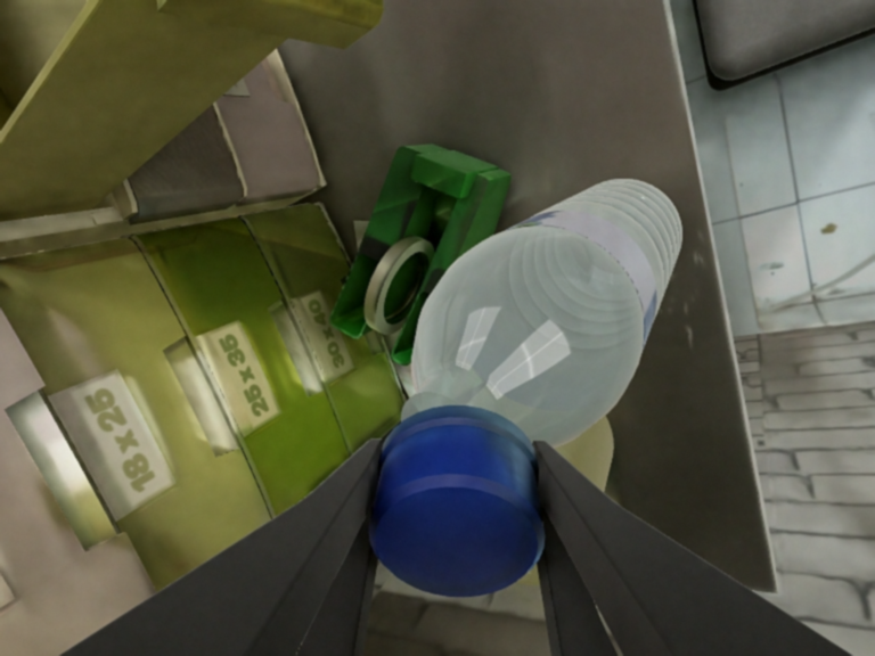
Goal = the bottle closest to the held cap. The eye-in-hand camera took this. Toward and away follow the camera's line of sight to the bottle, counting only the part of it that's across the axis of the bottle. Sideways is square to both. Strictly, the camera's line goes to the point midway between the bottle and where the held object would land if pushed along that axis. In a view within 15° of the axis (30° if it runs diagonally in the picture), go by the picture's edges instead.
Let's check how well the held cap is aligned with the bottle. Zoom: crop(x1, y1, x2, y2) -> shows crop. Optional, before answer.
crop(280, 140, 690, 550)
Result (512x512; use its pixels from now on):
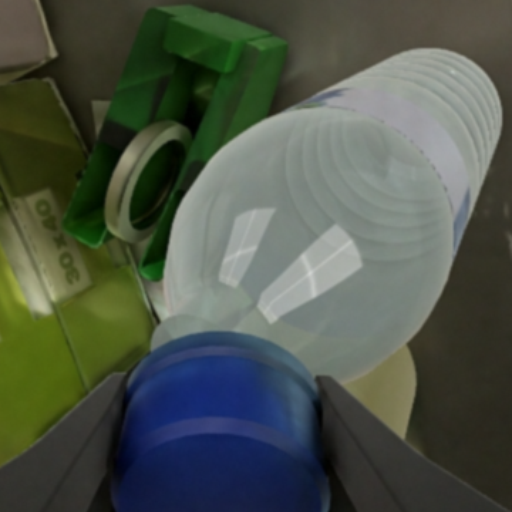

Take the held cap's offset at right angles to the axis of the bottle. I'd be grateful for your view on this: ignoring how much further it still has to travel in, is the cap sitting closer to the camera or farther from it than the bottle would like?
closer

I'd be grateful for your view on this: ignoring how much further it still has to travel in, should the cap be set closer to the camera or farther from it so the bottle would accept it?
farther

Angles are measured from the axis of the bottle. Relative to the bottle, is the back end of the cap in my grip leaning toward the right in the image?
Yes

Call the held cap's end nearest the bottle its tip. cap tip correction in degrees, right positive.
24
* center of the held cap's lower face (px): (221,410)
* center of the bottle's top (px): (197,365)
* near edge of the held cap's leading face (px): (273,342)
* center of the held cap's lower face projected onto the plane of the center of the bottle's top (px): (272,345)
